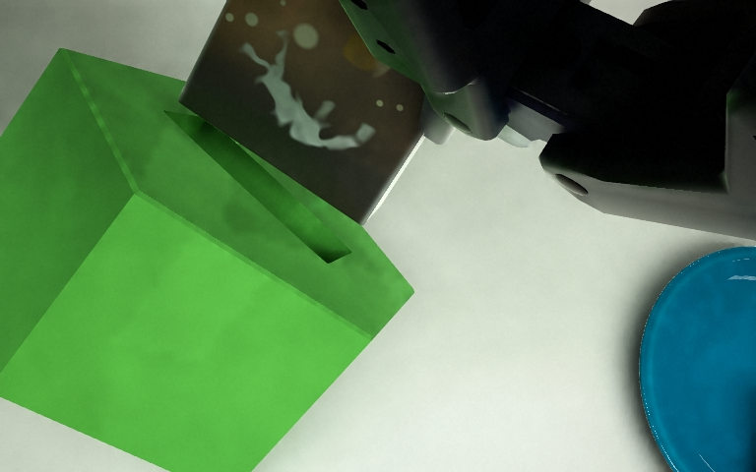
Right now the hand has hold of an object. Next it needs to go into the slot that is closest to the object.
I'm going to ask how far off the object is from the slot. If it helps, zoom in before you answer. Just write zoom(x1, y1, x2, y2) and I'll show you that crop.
zoom(120, 40, 440, 360)
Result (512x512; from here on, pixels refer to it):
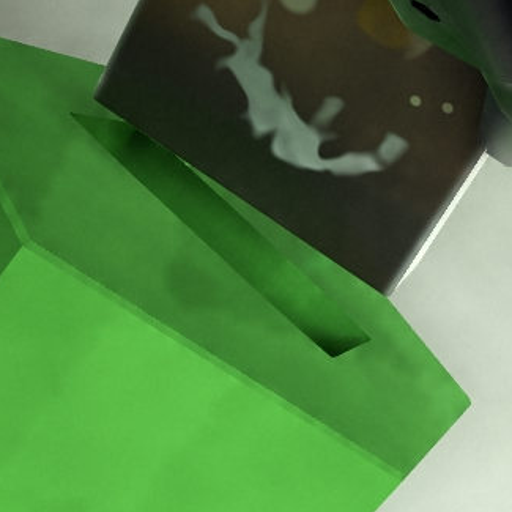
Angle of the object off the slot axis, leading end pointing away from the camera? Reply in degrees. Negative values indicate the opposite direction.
4
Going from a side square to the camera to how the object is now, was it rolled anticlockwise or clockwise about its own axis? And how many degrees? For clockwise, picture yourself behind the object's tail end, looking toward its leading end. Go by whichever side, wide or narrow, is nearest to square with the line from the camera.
12° clockwise
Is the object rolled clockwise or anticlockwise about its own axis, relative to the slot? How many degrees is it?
7° anticlockwise
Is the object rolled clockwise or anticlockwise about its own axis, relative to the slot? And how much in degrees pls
7° anticlockwise
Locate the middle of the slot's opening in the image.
(228, 231)
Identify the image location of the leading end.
(261, 188)
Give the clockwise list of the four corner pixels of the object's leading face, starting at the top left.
(87, 97), (152, 92), (414, 269), (387, 300)
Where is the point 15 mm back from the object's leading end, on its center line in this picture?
(313, 100)
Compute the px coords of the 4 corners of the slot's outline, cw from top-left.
(64, 111), (143, 124), (374, 338), (330, 359)
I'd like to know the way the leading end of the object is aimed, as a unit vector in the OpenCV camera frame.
[-0.53, 0.79, 0.31]
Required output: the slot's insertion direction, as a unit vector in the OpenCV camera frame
[-0.64, 0.73, 0.22]
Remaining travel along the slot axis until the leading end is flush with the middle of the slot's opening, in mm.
8.2 mm
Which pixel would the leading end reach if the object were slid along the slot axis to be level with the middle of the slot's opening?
(227, 231)
